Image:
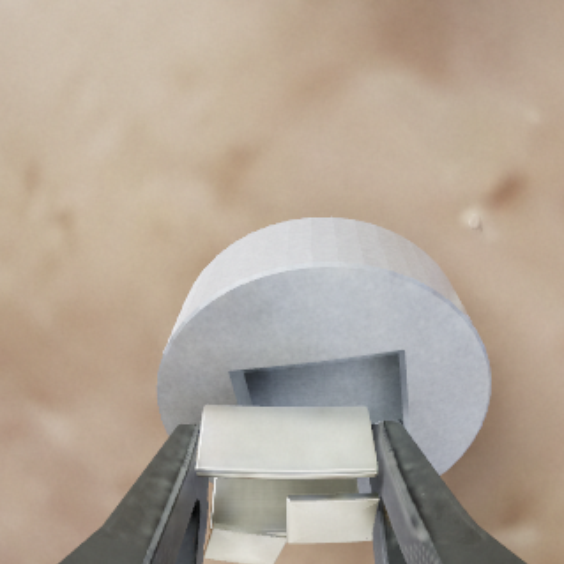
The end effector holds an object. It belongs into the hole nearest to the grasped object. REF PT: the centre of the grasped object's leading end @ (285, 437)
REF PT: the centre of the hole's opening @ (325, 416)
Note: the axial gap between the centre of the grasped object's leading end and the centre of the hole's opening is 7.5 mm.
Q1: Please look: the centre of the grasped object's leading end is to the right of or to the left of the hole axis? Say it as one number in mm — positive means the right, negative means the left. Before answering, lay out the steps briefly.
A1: Leading end at (285, 437), hole at (325, 416)
Gap along the axis ≈ 7.5 mm
Pushed straight in, it lands at (286, 415)
Its miss has a component of 39.1 px to the left
Scale that way ≈ 4.46 px/mm
Offset = 39.1 / 4.46 = 8.8 mm
Final answer: -8.8

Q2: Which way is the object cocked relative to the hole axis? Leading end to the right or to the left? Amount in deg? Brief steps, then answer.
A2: Leading end at (285, 437)
20 mm back along its center line: (286, 518)
If it were straight, that would be at (282, 510)
The difference has a component of 3.5 px to the right
At about 5.41 px/mm, that's 3.5 / 5.41 = 0.6 mm
Its rear end leans asin(0.6 / 20) = 2° that way, so its leading end points to the left
Final answer: Left, 2°

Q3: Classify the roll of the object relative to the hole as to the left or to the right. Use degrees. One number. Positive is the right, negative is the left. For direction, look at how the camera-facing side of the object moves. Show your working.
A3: Across its leading end, its midline runs from (210, 435) to (360, 436)
Matched to the hole, that would run from (213, 443) to (360, 428)
So it's rolled about 10° to the right
Final answer: 10

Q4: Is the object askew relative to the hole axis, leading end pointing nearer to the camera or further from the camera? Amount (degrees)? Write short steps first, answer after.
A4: If it were straight, the object would be seen about 45° from end-on
It's seen about 53° from end-on
Its rear end leans 53 - 45 = 8° further from the camera, so its leading end points nearer to the camera
Final answer: Nearer, 8°

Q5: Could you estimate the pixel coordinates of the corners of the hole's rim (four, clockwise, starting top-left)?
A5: (228, 370), (405, 349), (410, 451), (258, 469)

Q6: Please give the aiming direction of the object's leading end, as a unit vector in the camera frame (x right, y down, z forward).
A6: [-0.06, -0.45, 0.89]

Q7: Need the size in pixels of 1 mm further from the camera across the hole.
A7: 3.2

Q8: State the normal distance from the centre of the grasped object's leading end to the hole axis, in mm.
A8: 8.8 mm
